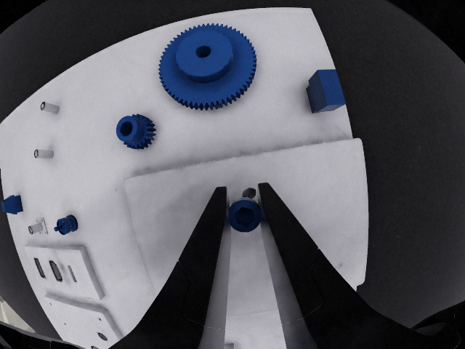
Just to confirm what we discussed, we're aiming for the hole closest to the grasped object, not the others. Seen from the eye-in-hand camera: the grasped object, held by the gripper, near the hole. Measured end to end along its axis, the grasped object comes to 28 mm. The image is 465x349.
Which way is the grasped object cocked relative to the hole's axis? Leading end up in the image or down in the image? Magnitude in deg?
Down, 1.4 deg

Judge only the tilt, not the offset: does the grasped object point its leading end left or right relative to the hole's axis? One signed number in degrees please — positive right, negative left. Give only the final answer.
3.5

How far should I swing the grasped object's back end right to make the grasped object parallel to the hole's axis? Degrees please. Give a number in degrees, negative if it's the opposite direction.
3.5

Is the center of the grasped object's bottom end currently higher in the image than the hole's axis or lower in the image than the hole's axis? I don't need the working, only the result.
Lower

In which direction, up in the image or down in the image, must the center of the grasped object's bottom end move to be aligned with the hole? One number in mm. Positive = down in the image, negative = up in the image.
-2.7

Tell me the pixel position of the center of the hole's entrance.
(250, 196)

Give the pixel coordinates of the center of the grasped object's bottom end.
(245, 203)

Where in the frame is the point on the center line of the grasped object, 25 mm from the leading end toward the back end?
(244, 214)

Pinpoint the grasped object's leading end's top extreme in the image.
(245, 195)

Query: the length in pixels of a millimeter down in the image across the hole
1.8

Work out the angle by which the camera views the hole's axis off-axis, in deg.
10.2 deg

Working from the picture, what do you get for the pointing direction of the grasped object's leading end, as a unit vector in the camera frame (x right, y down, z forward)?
[0.09, -0.03, 1.00]

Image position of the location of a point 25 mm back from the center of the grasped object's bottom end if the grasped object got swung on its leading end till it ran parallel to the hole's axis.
(248, 216)

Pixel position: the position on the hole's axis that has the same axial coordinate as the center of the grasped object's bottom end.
(251, 198)

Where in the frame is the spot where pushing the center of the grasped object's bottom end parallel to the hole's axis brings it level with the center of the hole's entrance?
(245, 200)
